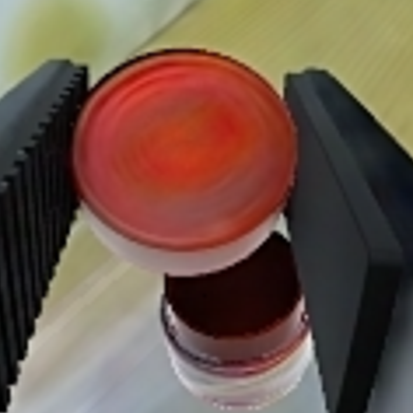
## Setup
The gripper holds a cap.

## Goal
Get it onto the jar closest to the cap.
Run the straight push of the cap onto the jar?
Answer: Not yet. Tilt the cap's rear end 5 degrees left and 18 degrees farther from the camera, pivoting on its bottom. Move the cap 6.3 mm right. Then push it straight on.
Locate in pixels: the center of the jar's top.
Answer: (233, 276)
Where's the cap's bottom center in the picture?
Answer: (182, 174)
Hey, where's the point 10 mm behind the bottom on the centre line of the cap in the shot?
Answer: (182, 145)
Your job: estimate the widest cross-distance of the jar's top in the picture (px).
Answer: 142
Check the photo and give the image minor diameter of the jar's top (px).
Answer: 119
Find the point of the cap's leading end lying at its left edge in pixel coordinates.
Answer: (76, 187)
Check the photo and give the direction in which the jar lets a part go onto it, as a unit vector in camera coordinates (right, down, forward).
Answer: [0.14, 0.50, 0.86]
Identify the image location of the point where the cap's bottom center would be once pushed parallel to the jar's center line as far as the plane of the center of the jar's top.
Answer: (202, 280)
